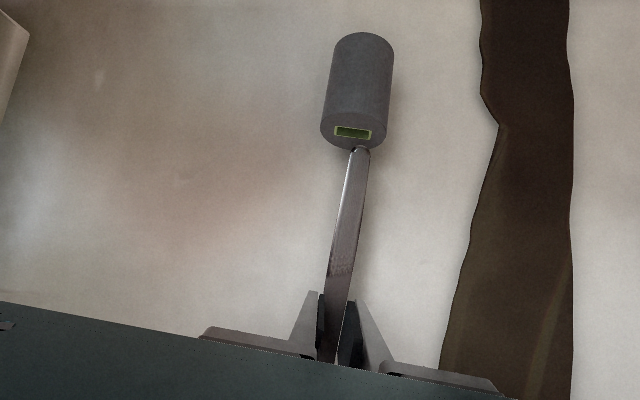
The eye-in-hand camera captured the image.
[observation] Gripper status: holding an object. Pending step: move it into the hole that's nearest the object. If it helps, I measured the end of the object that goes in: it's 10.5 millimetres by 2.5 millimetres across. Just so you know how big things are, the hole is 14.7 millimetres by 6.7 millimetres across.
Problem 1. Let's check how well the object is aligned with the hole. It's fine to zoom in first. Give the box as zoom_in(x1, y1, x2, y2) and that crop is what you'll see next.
zoom_in(260, 100, 400, 240)
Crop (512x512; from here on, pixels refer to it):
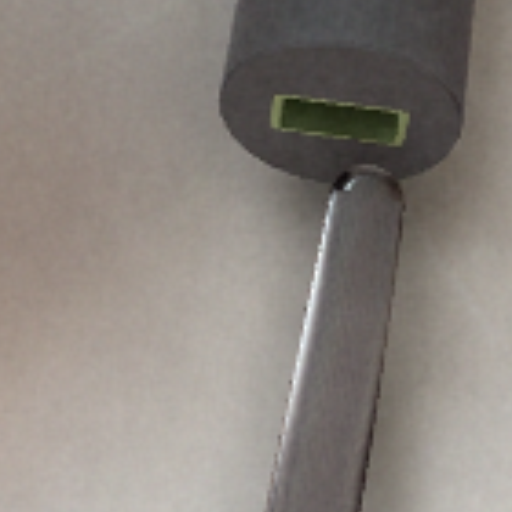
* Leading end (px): [372, 165]
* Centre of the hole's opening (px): [338, 120]
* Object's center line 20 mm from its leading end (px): [348, 313]
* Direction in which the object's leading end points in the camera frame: [0.17, -0.95, 0.26]
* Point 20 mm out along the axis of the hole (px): [318, 262]
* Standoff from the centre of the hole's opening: 1 mm
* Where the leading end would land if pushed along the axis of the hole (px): [373, 156]

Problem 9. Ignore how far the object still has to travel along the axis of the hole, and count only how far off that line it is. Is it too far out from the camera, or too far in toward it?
Too far out from the camera, 7 mm.

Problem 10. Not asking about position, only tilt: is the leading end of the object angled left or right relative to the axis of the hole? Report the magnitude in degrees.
Right, 1.4°

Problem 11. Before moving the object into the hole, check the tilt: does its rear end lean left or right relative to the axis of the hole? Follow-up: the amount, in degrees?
Left, 1.4°

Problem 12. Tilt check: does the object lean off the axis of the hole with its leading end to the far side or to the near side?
Near side

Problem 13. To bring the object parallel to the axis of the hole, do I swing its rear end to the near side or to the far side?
Near side

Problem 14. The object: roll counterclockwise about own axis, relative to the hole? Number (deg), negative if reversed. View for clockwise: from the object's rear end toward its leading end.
-2.3
